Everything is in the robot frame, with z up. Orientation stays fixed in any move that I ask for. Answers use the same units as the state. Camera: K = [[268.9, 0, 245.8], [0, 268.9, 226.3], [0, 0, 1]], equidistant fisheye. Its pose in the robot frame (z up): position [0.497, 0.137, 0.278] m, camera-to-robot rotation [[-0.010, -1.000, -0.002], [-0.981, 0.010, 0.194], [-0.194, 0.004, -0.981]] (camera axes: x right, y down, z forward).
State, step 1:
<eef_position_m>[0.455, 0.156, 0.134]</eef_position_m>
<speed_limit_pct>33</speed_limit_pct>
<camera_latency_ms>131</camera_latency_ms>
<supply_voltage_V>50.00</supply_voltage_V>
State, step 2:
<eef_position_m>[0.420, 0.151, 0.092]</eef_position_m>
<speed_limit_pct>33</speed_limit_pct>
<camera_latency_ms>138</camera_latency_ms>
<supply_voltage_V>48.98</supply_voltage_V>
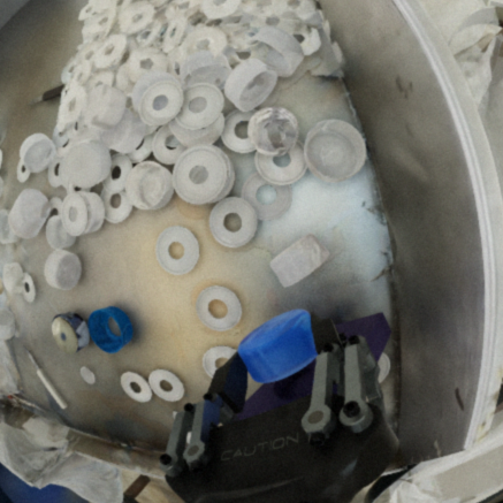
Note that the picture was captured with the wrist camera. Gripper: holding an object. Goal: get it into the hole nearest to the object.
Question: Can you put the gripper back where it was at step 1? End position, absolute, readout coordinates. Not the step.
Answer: [0.455, 0.156, 0.134]
